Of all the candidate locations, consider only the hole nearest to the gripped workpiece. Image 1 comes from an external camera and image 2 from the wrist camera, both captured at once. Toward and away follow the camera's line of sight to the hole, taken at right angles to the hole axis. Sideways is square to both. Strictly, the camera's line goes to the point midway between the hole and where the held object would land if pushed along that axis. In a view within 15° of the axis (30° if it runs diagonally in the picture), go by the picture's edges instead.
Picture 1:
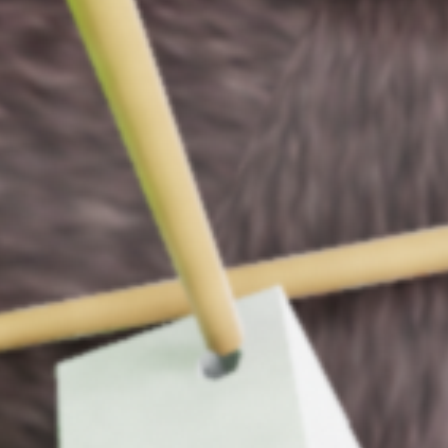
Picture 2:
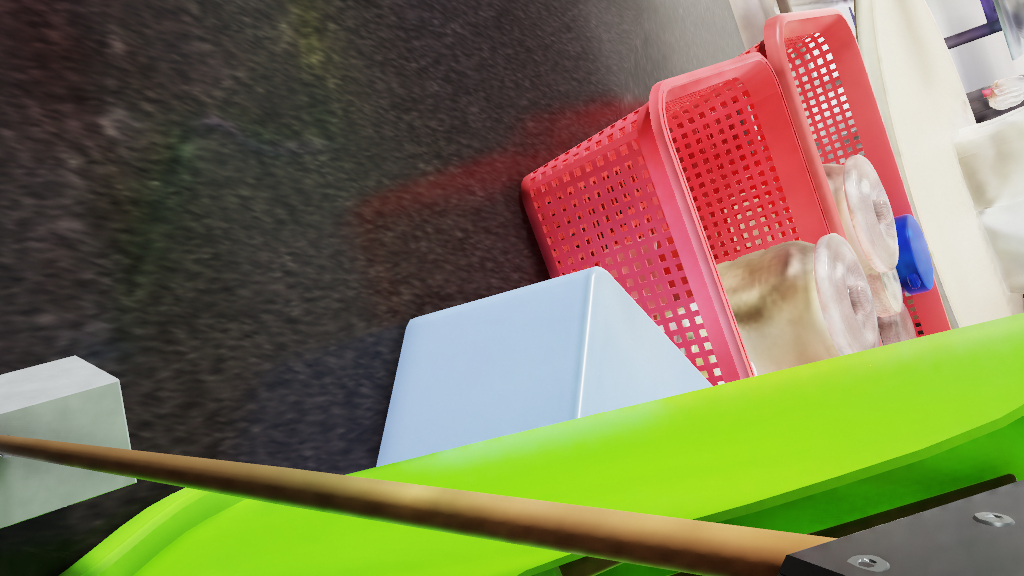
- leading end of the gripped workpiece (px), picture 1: (224, 338)
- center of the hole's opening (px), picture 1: (219, 361)
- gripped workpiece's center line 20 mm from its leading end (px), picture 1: (185, 231)
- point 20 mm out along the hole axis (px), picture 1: (151, 236)
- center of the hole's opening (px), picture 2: (7, 446)
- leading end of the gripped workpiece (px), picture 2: (3, 444)
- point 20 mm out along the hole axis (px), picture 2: (35, 469)
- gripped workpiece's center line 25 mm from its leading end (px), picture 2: (57, 452)
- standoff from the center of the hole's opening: 1.7 mm
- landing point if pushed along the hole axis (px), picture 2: (0, 442)
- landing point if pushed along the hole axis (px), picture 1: (230, 349)
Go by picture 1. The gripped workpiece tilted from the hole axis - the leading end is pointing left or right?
left
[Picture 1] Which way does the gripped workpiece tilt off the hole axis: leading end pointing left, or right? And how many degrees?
4.6° left
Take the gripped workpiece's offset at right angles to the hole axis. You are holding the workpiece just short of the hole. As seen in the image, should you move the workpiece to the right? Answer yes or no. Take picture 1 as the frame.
No
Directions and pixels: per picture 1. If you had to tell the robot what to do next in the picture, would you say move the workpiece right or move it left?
I'd say move it left.
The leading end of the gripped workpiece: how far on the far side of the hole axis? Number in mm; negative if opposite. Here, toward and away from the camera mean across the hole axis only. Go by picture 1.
0.9
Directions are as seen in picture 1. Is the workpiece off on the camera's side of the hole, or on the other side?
the other side
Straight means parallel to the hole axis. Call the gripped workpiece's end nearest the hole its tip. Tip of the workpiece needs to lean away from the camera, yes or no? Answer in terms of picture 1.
No
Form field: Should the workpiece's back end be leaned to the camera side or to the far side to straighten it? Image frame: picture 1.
The back end should be leaned 12.6° to the far side.
